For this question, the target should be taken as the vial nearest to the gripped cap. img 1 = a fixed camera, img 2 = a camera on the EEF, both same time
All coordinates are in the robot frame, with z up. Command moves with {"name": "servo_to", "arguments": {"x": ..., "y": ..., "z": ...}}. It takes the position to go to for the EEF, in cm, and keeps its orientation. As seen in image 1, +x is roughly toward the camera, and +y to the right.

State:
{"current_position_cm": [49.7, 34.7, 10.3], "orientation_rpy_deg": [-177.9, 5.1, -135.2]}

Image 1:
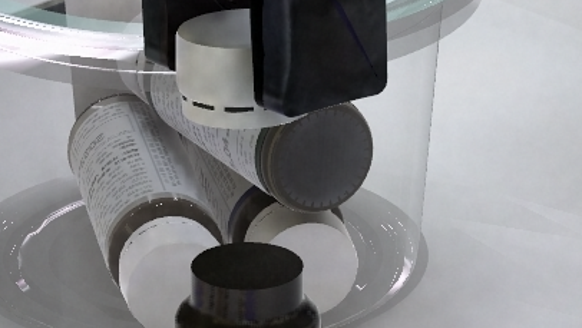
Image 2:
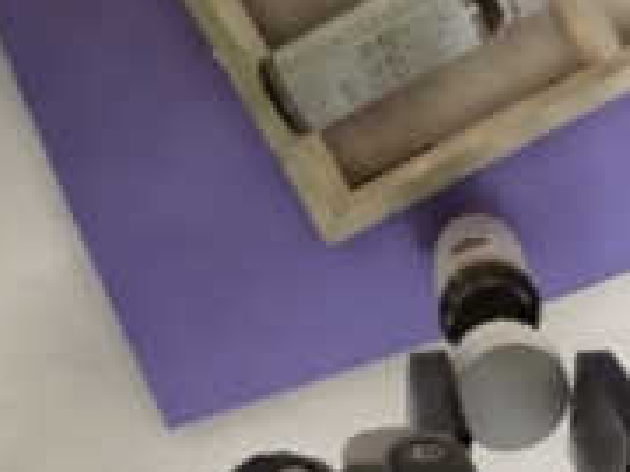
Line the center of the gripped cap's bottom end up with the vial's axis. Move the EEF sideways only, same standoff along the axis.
{"name": "servo_to", "arguments": {"x": 49.7, "y": 34.7, "z": 10.3}}
